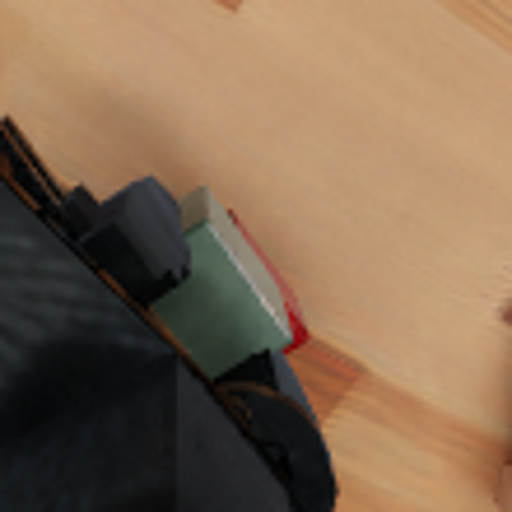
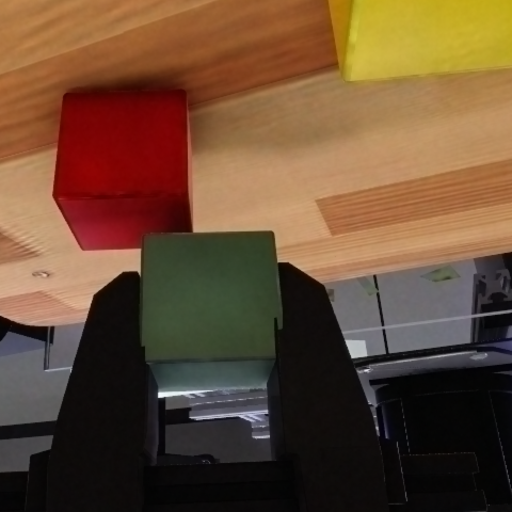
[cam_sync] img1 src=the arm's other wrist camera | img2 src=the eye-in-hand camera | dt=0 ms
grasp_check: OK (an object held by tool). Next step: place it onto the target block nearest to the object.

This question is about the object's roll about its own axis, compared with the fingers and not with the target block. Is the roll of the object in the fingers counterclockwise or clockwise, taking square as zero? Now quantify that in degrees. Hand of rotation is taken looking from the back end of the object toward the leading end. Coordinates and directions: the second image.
1.0 degrees clockwise
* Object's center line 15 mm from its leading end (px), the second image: (209, 318)
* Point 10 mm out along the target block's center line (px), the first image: (226, 346)
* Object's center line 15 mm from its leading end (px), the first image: (185, 298)
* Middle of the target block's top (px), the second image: (129, 226)
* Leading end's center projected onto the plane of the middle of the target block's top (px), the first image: (185, 260)

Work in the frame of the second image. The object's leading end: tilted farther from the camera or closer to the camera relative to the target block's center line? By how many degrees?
0.6 degrees farther

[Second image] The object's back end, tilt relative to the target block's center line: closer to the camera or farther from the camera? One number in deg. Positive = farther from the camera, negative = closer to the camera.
-0.6

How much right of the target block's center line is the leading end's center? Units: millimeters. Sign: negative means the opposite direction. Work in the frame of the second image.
18.9

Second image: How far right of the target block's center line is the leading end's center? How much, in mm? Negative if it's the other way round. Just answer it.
18.9
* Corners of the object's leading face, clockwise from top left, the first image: (90, 254), (205, 181), (280, 288), (167, 357)
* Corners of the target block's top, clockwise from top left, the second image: (50, 197), (188, 193), (194, 249), (80, 252)
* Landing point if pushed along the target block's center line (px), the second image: (206, 228)
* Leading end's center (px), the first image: (185, 272)
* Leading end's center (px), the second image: (207, 258)
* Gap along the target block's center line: 8.0 mm
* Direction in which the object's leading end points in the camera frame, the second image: [-0.04, -0.89, 0.45]
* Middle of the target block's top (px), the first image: (223, 328)
